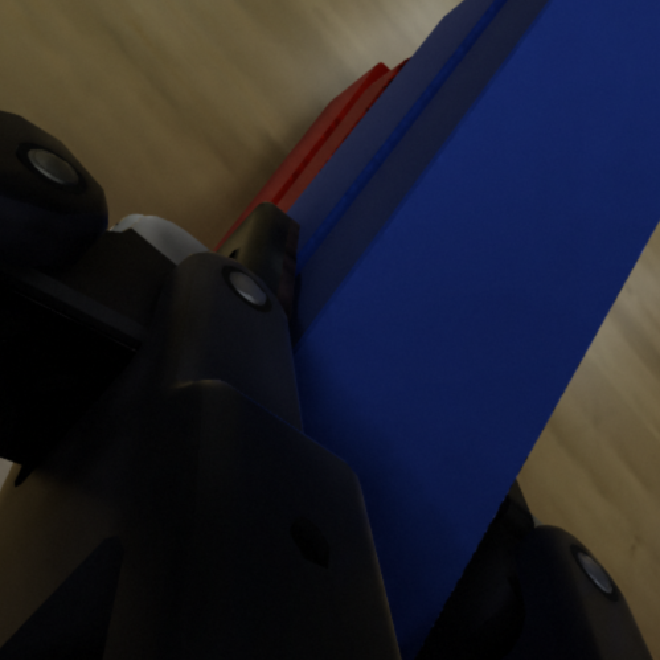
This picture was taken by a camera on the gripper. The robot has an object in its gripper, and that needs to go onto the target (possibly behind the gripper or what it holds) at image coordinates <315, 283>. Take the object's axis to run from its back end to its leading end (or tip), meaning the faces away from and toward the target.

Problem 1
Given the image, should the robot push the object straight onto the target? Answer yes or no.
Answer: Yes. It's lined up and straight, so guide it straight on.
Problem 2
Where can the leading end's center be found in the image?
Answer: (332, 280)
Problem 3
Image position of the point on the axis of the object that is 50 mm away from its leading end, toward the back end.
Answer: (467, 269)
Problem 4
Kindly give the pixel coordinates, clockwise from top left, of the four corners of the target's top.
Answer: (417, 39), (502, 118), (184, 597), (57, 512)
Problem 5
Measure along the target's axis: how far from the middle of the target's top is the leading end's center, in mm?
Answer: 10.9 mm
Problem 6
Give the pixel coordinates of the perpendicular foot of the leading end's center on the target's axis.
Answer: (333, 283)
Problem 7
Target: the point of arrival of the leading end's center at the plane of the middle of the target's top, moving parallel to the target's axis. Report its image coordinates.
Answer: (314, 281)
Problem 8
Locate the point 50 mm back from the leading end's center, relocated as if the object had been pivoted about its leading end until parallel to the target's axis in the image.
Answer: (474, 274)
